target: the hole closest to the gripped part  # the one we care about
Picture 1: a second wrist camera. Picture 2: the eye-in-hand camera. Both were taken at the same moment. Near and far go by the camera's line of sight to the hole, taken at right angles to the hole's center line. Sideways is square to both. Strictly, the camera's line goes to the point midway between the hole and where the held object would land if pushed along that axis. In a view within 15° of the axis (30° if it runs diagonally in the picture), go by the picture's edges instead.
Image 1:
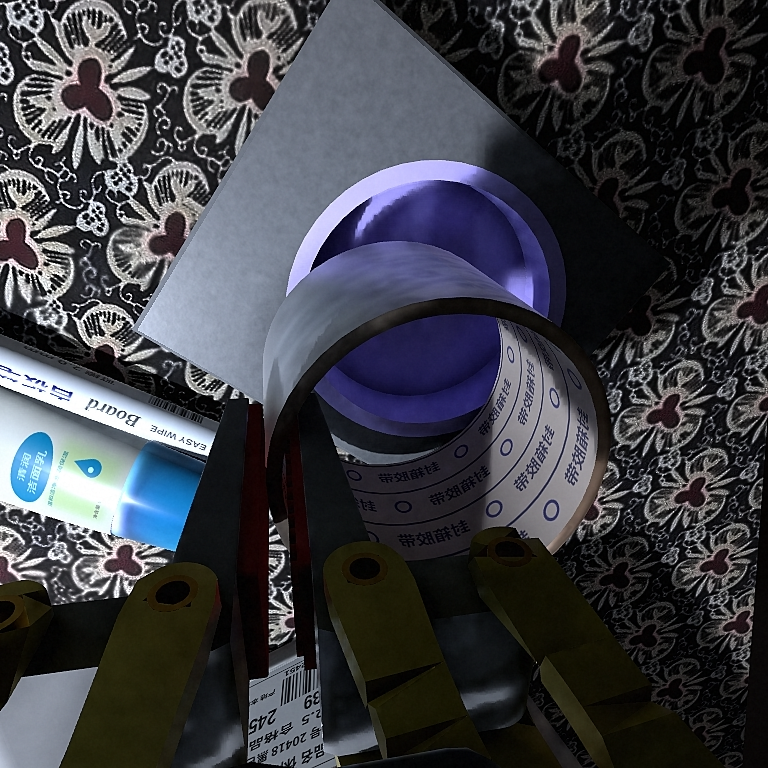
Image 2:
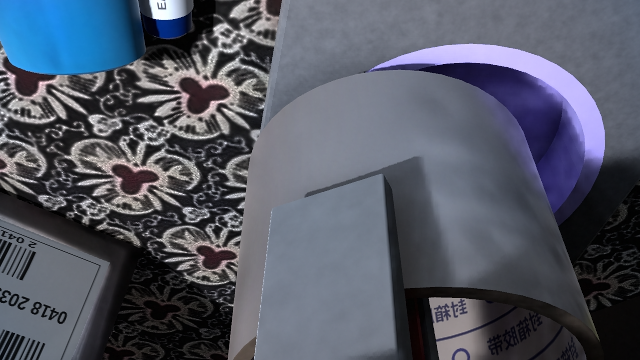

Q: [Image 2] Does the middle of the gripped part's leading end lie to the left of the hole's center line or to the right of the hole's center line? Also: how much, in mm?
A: left, 17 mm

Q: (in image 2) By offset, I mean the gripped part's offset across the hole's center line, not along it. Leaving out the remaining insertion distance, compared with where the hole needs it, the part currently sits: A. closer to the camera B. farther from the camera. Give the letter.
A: A

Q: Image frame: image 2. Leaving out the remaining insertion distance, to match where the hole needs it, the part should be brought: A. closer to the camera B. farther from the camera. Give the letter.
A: B

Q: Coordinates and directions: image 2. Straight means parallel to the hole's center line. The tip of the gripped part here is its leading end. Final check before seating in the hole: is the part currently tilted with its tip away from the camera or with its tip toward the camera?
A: It is tilted with its tip 4° toward the camera.

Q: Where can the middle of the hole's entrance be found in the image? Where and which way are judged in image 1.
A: (429, 312)

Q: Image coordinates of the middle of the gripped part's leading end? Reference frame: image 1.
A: (391, 366)

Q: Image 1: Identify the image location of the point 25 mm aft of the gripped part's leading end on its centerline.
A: (408, 401)

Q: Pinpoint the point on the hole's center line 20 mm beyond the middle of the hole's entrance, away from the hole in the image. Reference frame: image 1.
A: (442, 331)

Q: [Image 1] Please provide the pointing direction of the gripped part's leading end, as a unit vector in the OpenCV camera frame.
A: [-0.19, -0.41, 0.89]

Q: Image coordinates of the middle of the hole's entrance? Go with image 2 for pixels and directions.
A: (447, 176)

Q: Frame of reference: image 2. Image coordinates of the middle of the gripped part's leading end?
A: (387, 180)

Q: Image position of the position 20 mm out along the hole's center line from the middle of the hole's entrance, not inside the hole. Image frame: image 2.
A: (457, 225)

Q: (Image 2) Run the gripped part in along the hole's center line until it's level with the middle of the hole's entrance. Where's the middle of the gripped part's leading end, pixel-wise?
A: (385, 161)

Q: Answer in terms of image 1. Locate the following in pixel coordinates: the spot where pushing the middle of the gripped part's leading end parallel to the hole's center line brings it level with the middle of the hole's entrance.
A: (387, 356)
